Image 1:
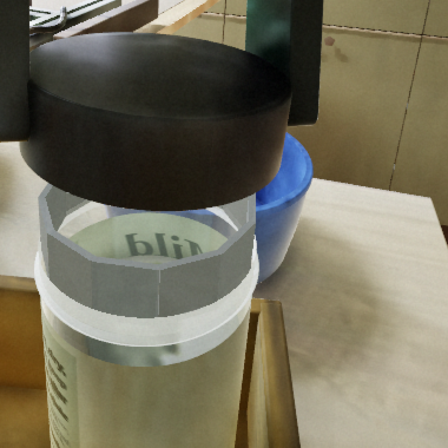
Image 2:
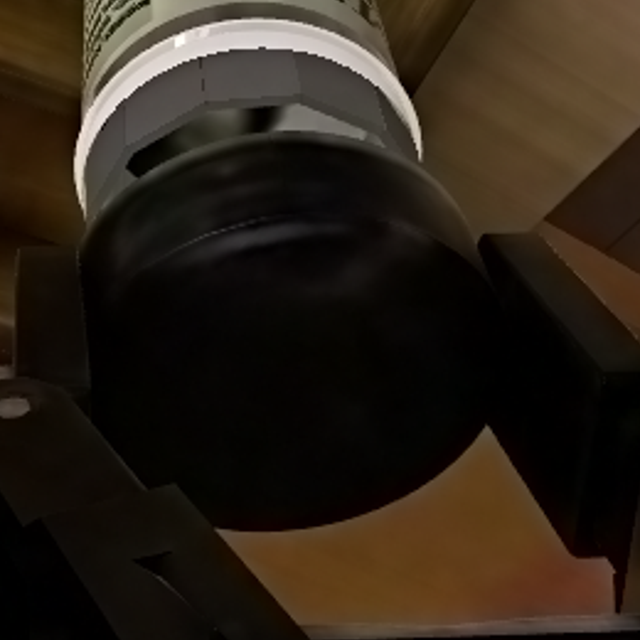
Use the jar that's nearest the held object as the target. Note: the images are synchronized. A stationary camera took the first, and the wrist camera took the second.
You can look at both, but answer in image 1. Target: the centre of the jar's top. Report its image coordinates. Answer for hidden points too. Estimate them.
[150, 193]

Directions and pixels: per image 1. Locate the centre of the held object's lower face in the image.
[153, 138]

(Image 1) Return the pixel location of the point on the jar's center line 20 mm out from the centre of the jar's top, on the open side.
[152, 106]

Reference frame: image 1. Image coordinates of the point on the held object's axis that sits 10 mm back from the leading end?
[157, 92]

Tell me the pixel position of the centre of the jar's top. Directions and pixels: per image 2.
[256, 238]

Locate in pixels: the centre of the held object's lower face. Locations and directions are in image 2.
[268, 301]

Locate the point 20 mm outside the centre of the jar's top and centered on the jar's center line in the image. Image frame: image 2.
[271, 342]

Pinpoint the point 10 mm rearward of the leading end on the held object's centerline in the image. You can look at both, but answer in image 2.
[281, 356]

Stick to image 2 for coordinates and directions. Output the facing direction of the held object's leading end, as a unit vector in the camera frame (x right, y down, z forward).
[-0.04, -0.61, 0.79]

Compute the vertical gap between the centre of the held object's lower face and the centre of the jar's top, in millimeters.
13

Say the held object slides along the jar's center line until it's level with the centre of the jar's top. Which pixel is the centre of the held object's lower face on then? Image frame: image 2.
[259, 237]

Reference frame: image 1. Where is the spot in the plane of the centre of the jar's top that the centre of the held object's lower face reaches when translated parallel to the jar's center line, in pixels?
[151, 192]

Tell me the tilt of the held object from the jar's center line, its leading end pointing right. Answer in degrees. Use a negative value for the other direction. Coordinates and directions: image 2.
-3

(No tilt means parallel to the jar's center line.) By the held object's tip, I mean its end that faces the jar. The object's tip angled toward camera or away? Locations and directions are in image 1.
toward

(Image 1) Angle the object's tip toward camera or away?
away
